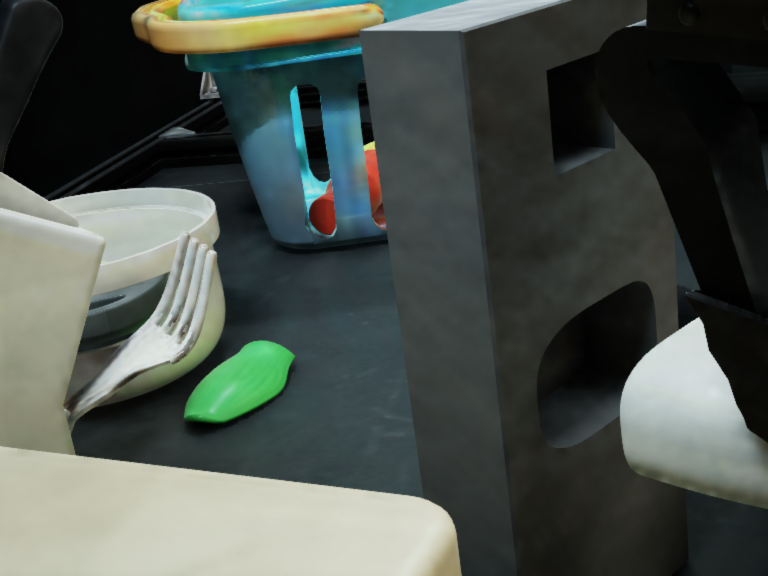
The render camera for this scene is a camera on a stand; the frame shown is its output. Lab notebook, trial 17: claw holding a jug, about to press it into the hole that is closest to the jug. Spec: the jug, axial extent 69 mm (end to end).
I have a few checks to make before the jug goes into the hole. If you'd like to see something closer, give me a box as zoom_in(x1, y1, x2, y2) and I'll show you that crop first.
zoom_in(468, 220, 768, 520)
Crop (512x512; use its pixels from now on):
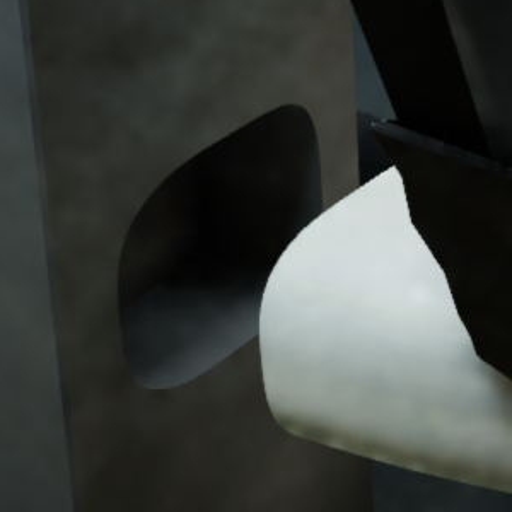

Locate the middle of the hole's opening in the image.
[226, 248]

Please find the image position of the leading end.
[353, 293]

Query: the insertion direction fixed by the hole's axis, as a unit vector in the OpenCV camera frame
[-0.71, -0.16, 0.69]

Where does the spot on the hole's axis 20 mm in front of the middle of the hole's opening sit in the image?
[363, 282]

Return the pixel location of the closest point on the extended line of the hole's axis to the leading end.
[354, 280]

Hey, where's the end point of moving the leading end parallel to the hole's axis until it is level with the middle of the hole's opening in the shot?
[226, 261]

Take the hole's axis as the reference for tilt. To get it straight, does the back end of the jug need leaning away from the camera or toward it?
Away from the camera

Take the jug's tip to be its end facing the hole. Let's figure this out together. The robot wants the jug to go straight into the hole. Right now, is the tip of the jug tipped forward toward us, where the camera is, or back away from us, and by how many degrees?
Back away from us, 2.0 degrees.

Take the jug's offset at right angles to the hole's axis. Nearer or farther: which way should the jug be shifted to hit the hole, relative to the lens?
Nearer

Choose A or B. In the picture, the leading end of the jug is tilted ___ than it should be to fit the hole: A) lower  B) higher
A
